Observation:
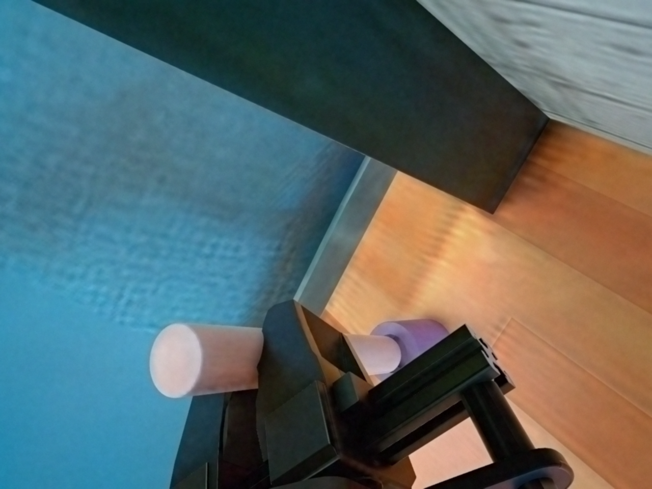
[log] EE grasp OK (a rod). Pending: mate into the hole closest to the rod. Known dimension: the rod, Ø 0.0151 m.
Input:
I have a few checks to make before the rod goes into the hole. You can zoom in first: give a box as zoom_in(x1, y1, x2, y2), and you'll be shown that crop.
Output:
zoom_in(310, 310, 420, 420)
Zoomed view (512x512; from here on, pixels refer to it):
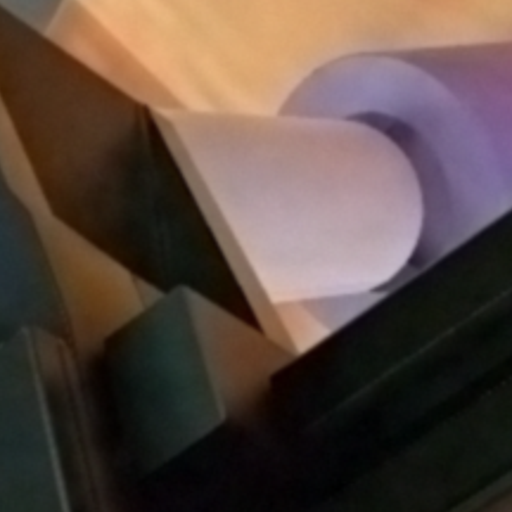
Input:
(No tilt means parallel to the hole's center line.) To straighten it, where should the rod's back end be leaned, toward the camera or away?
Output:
It should be leaned away from the camera.
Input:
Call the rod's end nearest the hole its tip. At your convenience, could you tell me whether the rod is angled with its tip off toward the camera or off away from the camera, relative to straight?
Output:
Away
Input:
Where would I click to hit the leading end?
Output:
(344, 206)
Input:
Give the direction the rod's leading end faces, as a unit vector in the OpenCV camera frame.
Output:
[0.48, 0.19, 0.86]
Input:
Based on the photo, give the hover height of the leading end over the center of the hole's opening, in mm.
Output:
5.3
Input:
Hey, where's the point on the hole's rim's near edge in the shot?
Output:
(448, 189)
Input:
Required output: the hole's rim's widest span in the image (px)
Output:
183
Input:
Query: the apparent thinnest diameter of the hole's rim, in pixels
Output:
145
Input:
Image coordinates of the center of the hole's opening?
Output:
(374, 201)
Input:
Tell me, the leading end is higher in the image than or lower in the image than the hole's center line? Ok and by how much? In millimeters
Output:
0.0 mm
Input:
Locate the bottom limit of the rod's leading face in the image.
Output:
(358, 292)
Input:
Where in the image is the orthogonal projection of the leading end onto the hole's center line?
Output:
(341, 207)
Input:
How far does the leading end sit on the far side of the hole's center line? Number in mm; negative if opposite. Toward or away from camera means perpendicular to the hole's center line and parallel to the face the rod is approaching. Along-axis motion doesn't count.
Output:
-0.3
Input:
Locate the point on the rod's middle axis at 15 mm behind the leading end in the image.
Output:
(278, 207)
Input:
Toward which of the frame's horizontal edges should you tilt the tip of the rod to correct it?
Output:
Toward the top edge
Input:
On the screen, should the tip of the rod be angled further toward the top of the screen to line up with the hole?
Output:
Yes
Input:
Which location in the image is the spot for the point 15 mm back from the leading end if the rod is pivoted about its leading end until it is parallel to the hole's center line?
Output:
(242, 223)
